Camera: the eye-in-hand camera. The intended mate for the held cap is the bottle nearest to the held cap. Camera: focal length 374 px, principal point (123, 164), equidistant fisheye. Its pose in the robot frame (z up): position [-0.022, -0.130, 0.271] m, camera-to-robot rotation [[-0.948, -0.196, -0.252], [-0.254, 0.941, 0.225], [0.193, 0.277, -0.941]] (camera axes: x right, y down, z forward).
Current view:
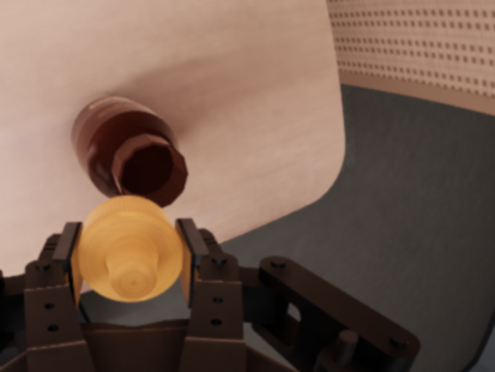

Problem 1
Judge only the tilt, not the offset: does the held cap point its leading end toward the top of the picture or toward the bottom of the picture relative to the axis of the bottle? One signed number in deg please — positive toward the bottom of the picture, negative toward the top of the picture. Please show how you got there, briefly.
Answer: Leading end at (127, 235)
30 mm back along its center line: (129, 275)
If it were straight, that would be at (144, 273)
The difference has a component of 1.4 px toward the bottom of the picture
At about 2.31 px/mm, that's 1.4 / 2.31 = 0.6 mm
Its rear end leans asin(0.6 / 30) = 1° that way, so its leading end points toward the top of the picture
Final answer: -1
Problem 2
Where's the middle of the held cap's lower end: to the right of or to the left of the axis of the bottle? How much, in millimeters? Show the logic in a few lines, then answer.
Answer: Leading end at (127, 235), bottle at (154, 177)
Gap along the axis ≈ 25.2 mm
Pushed straight on, it lands at (117, 212)
Its miss has a component of 36.6 px to the left
Scale that way ≈ 2.01 px/mm
Offset = 36.6 / 2.01 = 18.2 mm
Final answer: 18.2 mm left
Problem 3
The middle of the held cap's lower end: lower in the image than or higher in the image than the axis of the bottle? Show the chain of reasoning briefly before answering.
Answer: Leading end at (127, 235), bottle at (154, 177)
Gap along the axis ≈ 25.2 mm
Pushed straight on, it lands at (117, 212)
Its miss has a component of 32.6 px toward the bottom of the picture
Scale that way ≈ 1.92 px/mm
Offset = 32.6 / 1.92 = 17.0 mm
Final answer: lower
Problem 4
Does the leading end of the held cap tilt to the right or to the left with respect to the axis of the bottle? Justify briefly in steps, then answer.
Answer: Leading end at (127, 235)
30 mm back along its center line: (129, 275)
If it were straight, that would be at (144, 273)
The difference has a component of 15.4 px to the left
At about 2.75 px/mm, that's 15.4 / 2.75 = 5.6 mm
Its rear end leans asin(5.6 / 30) = 11° that way, so its leading end points to the right
Final answer: right
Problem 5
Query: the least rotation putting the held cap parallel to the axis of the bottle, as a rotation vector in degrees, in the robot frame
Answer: [4, -10, 0]
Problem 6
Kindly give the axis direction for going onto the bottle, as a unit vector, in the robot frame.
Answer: [0.00, 0.00, -1.00]
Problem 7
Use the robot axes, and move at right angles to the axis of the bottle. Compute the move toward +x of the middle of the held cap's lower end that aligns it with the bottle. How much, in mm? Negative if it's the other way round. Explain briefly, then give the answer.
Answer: Move to the right ≈ 18.2 mm, along [-0.97, -0.26, 0.00]
Move toward the bottom of the picture ≈ -17.0 mm, along [-0.26, 0.97, 0.00]
x: 18.2 × -0.97 + -17.0 × -0.26 = -13.2 mm
Final answer: -13.2
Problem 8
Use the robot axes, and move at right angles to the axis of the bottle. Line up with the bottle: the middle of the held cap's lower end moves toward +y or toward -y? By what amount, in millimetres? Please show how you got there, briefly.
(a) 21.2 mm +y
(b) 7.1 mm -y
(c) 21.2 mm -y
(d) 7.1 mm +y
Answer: Move to the right ≈ 18.2 mm, along [-0.97, -0.26, 0.00]
Move toward the bottom of the picture ≈ -17.0 mm, along [-0.26, 0.97, 0.00]
y: 18.2 × -0.26 + -17.0 × 0.97 = -21.2 mm
Final answer: c
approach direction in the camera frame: [-0.19, -0.28, 0.94]
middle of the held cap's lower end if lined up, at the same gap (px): (170, 195)
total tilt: 11°
